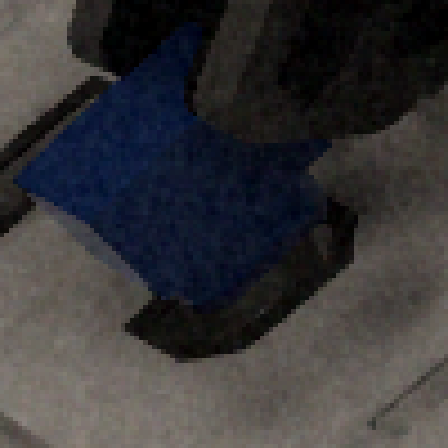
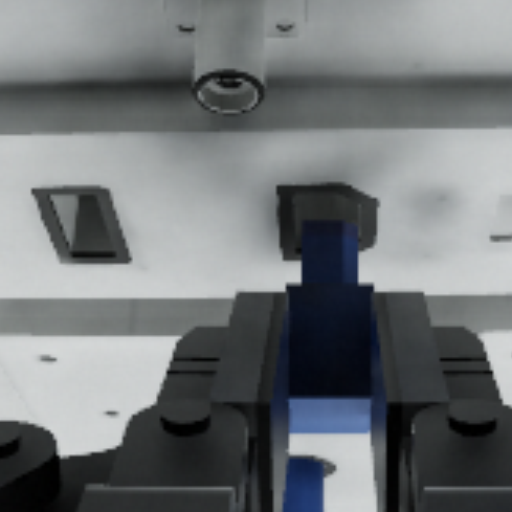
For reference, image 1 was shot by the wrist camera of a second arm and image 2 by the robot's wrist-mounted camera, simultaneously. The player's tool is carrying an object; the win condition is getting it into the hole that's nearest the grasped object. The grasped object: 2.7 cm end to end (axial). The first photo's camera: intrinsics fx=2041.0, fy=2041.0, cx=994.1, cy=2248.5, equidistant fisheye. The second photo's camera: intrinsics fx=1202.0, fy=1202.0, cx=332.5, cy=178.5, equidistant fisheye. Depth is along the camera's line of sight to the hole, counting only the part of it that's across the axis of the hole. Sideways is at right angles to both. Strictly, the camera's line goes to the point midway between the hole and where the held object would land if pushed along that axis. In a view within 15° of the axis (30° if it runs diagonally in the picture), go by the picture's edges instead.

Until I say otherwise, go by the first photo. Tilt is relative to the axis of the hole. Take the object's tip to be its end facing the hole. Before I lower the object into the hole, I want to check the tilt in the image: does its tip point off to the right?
Yes
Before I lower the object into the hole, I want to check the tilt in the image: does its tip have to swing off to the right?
No
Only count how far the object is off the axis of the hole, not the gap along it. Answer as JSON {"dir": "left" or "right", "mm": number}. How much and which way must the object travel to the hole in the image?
{"dir": "left", "mm": 1.6}
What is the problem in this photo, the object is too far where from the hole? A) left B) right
B
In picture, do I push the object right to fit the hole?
No
